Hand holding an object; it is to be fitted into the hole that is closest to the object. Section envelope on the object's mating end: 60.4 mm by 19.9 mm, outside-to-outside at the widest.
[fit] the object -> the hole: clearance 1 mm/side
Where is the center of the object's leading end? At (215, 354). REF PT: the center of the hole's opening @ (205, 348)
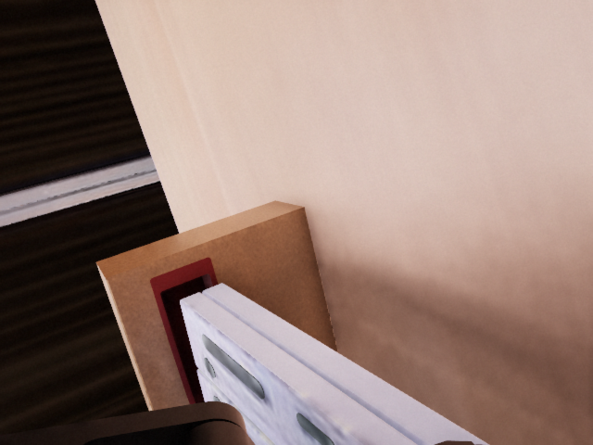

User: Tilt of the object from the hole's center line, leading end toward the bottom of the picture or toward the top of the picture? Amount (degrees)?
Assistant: 3° up

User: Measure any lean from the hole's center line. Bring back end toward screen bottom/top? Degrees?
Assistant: Toward screen top, 3°

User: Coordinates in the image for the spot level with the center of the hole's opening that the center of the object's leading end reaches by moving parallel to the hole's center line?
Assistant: (211, 350)

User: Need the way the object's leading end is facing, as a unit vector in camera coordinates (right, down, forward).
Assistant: [-0.56, -0.17, 0.81]

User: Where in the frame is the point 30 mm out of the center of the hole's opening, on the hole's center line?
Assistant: (229, 377)

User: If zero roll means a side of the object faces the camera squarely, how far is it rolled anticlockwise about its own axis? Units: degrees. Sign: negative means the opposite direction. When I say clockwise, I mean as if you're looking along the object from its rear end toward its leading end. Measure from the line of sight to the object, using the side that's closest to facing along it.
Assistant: -29

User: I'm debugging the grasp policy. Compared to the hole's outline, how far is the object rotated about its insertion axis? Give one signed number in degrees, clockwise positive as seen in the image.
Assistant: 2°

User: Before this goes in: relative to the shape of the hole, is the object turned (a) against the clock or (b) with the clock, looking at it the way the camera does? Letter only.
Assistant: b

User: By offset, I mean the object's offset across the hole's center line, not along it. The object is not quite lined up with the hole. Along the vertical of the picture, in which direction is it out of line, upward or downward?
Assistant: Downward

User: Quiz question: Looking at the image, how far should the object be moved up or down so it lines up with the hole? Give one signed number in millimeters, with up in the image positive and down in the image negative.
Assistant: +1.1 mm

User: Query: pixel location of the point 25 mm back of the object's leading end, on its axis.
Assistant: (244, 379)

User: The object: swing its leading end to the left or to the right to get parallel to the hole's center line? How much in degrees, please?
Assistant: 7° right

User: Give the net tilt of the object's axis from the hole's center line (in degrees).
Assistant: 7
